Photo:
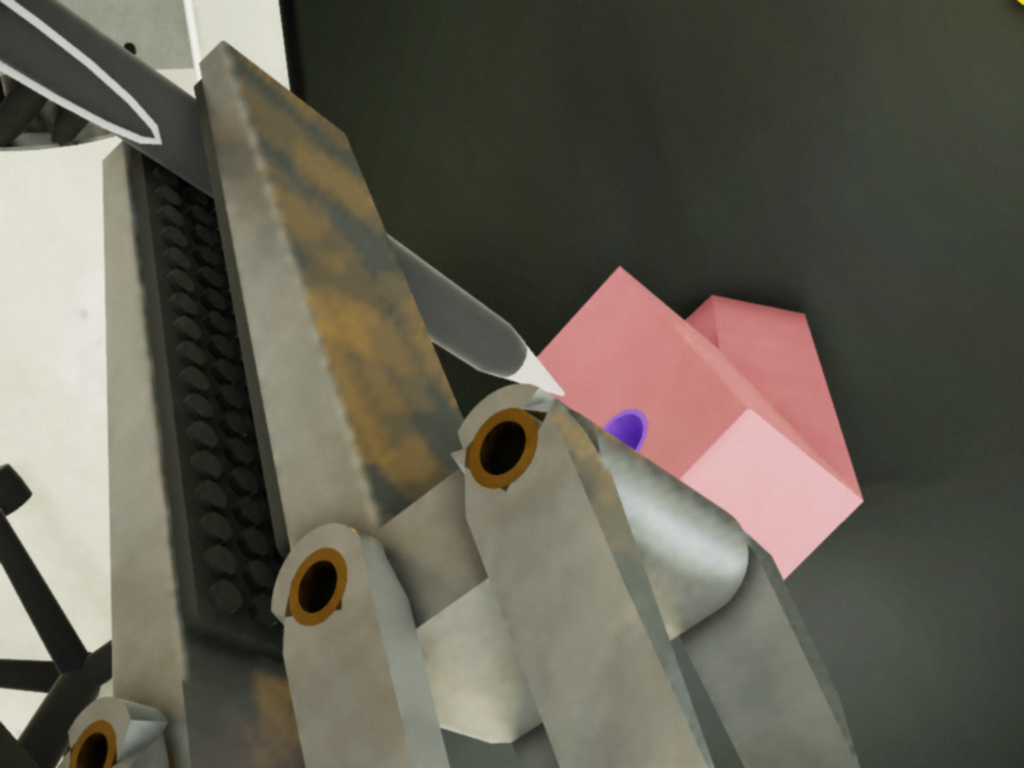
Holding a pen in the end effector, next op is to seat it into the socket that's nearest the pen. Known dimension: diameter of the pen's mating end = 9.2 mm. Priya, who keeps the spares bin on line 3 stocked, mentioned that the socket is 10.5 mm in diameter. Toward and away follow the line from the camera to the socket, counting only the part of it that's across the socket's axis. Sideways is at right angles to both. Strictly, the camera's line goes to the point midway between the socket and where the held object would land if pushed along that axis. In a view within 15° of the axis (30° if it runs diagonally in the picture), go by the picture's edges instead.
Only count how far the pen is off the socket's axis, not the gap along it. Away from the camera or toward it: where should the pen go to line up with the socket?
Away from it
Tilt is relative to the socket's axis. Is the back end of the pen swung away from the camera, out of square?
No
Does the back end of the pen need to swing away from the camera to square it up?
Yes
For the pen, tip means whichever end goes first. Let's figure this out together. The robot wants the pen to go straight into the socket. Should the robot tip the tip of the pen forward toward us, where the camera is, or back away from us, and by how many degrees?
Forward toward us, 11 degrees.
